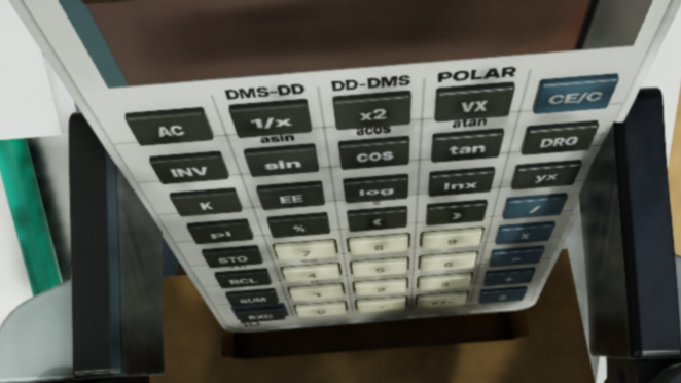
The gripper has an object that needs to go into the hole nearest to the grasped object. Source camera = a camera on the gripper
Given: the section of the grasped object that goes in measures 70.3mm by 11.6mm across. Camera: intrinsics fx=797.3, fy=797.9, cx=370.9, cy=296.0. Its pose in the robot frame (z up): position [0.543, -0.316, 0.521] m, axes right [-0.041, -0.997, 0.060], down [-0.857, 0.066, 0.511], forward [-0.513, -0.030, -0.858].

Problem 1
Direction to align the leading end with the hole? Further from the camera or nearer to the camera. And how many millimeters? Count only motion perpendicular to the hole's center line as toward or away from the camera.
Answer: Further, 0.3 mm

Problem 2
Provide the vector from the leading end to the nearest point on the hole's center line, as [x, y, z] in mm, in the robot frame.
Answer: [0.2, 0.8, -0.3]

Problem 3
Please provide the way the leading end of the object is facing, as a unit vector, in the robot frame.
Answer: [-0.78, -0.03, -0.62]

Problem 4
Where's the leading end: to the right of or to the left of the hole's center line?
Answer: Right

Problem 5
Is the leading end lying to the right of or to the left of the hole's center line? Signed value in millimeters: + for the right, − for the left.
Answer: 0.8

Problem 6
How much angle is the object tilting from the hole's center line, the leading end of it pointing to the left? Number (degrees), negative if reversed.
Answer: -2

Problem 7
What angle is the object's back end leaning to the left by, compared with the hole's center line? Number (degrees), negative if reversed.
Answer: 2

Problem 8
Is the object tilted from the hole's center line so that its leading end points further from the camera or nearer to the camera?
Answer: Further

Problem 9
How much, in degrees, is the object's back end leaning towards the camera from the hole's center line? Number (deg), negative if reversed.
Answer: 5

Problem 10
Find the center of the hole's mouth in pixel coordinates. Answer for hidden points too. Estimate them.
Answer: [374, 319]

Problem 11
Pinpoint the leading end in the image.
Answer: [377, 300]

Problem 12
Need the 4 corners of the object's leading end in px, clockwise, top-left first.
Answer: [230, 290], [521, 266], [528, 310], [231, 334]

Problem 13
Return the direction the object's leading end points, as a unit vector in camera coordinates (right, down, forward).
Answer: [0.03, 0.35, 0.94]

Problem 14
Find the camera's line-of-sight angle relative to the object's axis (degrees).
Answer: 20°

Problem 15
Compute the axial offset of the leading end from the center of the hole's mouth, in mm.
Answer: 12.1 mm

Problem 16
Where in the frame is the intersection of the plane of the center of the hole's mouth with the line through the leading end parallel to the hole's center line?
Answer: [377, 321]
